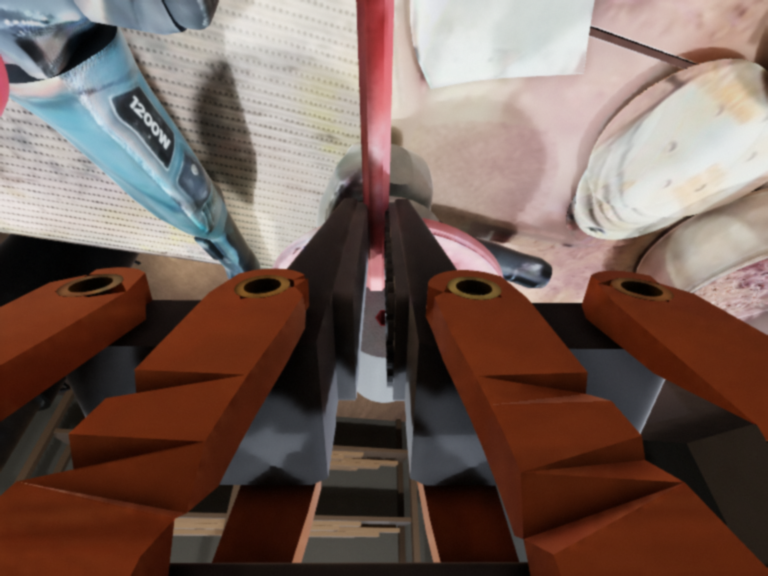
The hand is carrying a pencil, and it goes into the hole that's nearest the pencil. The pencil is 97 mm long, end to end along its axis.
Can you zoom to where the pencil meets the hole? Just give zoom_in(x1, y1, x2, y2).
zoom_in(250, 190, 460, 400)
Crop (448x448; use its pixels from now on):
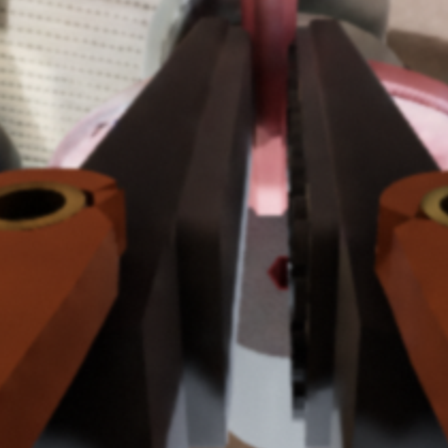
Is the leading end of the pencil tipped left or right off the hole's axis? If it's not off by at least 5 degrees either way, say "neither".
neither
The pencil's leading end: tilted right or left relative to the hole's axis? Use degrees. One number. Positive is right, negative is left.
0
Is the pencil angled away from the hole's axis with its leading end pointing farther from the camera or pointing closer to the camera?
closer
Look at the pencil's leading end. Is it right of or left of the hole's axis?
left
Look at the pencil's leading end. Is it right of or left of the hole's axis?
left
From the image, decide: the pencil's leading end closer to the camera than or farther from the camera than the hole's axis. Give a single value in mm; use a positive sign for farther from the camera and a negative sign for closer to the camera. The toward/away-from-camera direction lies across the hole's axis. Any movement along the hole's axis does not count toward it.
-7
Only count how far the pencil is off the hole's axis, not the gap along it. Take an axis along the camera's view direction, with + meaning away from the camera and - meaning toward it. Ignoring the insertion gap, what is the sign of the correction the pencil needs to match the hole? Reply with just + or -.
+
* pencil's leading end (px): [269, 201]
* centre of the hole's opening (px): [290, 272]
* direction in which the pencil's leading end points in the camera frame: [-0.01, 0.69, 0.72]
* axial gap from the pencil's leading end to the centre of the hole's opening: 33 mm
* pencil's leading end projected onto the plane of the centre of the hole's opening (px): [269, 302]
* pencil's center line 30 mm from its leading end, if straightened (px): [270, 67]
